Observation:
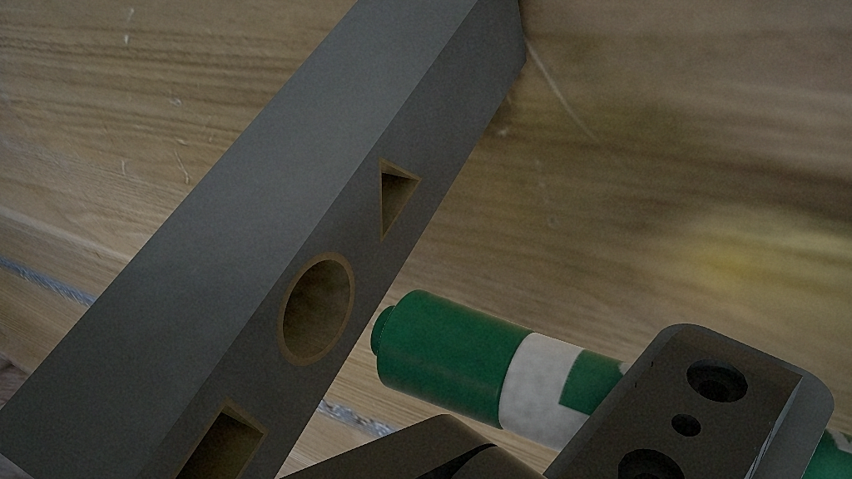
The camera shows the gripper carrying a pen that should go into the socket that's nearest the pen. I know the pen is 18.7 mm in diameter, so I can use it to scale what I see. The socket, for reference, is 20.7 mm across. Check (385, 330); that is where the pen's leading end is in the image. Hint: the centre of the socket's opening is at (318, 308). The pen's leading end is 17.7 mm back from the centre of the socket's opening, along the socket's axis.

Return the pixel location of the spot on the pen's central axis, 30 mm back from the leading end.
(535, 385)
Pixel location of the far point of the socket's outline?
(344, 318)
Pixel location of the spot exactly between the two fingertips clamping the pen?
(711, 448)
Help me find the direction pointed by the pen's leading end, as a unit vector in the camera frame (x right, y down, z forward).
[-0.85, -0.23, 0.47]
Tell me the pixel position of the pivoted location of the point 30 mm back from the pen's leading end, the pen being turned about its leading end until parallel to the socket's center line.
(536, 385)
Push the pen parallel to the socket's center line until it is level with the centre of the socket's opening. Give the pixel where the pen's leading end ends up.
(312, 304)
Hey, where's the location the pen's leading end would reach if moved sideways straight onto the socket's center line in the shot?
(390, 335)
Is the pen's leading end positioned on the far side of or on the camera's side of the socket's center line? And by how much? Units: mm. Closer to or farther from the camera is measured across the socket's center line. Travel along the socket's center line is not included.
Camera's side, 2.6 mm
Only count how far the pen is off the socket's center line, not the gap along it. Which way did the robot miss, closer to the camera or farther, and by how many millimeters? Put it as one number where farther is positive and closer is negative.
-2.6 mm
